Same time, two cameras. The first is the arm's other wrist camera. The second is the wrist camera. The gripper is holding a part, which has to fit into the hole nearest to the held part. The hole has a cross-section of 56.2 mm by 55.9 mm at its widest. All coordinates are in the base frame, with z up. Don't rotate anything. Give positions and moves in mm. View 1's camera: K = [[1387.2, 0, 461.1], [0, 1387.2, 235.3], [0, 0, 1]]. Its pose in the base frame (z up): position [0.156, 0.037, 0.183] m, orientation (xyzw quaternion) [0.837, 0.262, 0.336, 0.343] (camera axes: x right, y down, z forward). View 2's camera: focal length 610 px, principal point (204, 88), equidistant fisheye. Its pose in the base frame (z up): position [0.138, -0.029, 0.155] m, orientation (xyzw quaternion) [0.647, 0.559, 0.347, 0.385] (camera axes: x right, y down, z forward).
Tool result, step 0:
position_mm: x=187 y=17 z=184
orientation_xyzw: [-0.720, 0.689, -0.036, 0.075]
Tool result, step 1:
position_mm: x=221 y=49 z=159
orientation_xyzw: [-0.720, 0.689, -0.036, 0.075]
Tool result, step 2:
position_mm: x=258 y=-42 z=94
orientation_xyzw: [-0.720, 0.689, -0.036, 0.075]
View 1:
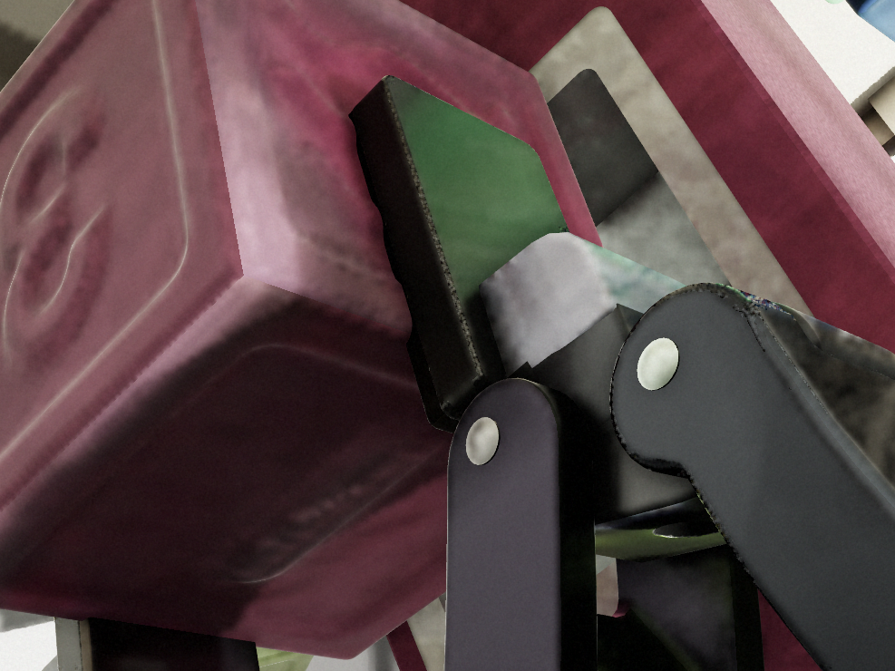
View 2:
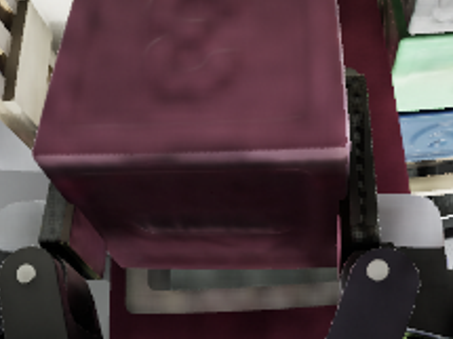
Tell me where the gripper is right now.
x=258 y=-42 z=94

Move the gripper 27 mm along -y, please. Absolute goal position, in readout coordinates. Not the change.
x=258 y=-69 z=94

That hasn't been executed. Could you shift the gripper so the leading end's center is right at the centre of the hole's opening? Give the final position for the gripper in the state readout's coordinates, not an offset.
x=271 y=-39 z=94
